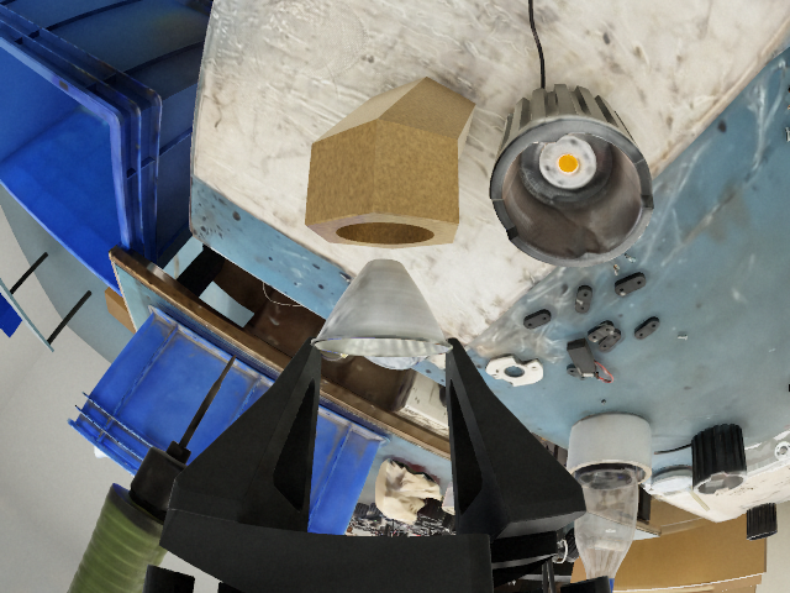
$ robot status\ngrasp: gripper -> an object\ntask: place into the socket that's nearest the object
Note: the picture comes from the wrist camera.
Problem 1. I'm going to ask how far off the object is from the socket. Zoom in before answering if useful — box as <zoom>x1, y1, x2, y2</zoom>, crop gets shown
<zoom>290, 210, 480, 400</zoom>
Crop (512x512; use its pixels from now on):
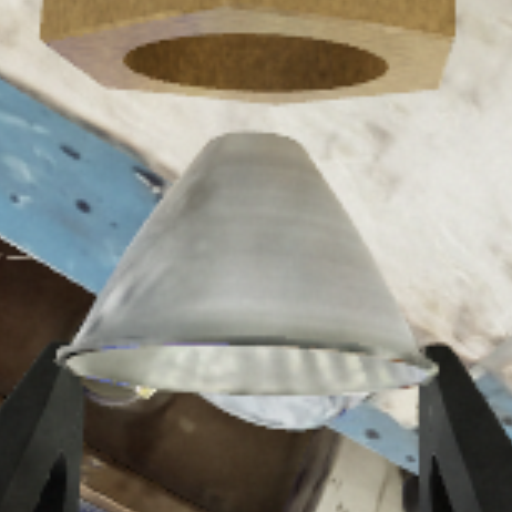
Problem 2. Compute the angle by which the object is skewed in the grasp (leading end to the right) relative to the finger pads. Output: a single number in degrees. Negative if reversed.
1
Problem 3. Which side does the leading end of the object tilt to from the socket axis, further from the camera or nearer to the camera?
Further
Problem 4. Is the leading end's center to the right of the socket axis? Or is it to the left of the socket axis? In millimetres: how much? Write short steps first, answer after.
Leading end at (254, 149), socket at (256, 66)
Gap along the axis ≈ 12.0 mm
Pushed straight in, it lands at (257, 64)
Its miss has a component of 1.4 px to the right
Scale that way ≈ 7.17 px/mm
Offset = 1.4 / 7.17 = 0.2 mm
So: 0.2 mm right
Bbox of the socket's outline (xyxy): [124, 33, 388, 92]
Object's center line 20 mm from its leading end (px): (249, 292)
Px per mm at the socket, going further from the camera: 1.5
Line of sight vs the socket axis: 77 degrees
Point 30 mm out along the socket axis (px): (249, 281)
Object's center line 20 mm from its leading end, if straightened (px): (250, 295)
